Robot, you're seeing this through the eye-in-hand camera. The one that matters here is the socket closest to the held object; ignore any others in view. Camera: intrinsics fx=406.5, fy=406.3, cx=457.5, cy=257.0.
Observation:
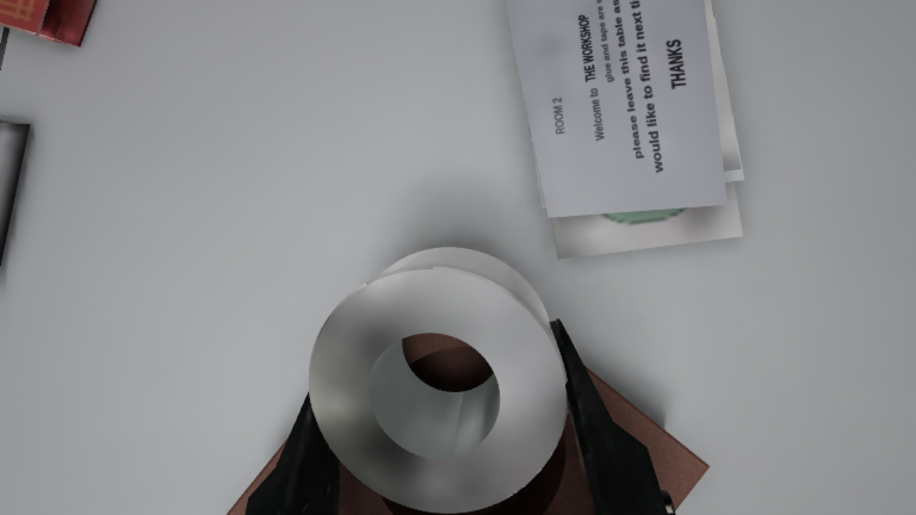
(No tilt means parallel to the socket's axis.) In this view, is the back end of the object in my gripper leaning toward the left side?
Yes

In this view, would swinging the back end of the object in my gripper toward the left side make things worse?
Yes

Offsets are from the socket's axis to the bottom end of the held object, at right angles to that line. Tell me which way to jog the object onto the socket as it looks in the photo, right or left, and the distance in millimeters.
Right, 9.6 millimeters

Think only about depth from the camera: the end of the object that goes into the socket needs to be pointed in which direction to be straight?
Away from the camera

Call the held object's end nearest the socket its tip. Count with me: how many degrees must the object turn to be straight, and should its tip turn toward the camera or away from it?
13 degrees, away from the camera.

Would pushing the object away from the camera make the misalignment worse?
No

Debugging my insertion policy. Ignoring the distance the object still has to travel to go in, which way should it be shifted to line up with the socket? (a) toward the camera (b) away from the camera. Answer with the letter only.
b
